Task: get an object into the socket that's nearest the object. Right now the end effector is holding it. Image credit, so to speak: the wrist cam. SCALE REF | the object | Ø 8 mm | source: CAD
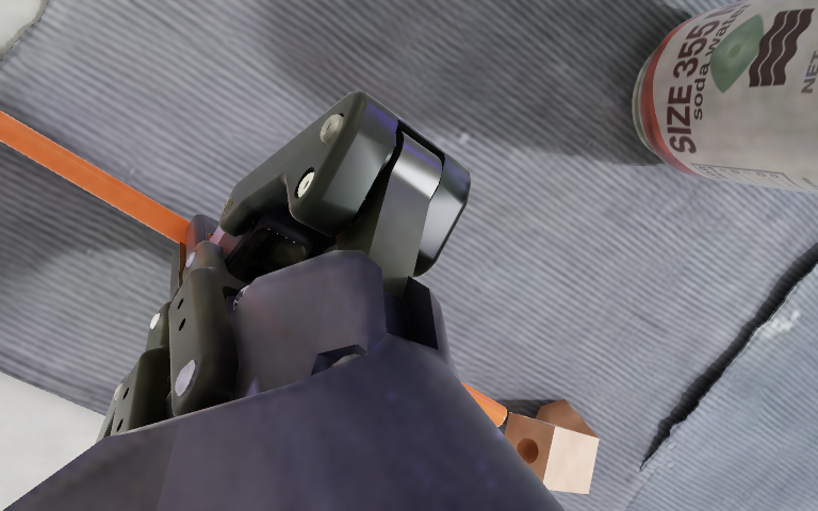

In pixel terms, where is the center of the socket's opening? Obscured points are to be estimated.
(527, 450)

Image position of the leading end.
(500, 416)

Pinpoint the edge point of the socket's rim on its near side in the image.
(538, 453)

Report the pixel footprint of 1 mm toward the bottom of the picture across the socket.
2.7

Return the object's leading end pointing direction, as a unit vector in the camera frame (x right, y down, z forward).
[0.83, 0.52, 0.19]

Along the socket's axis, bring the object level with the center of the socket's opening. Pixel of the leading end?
(521, 422)

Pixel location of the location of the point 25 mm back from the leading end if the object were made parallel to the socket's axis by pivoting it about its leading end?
(460, 406)

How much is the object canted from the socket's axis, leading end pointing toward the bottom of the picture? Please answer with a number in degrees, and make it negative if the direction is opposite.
14.7

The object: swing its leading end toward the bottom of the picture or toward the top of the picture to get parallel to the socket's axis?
up

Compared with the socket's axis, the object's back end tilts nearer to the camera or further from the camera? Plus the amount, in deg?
26.6 degrees further

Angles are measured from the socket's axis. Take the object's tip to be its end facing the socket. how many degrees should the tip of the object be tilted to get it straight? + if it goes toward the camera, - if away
-26.6°

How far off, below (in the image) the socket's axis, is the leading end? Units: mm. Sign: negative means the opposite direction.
-9.8

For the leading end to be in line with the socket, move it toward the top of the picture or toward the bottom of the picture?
down

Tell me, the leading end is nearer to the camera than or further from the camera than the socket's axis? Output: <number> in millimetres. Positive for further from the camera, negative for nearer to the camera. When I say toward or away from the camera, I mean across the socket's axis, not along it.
4.5
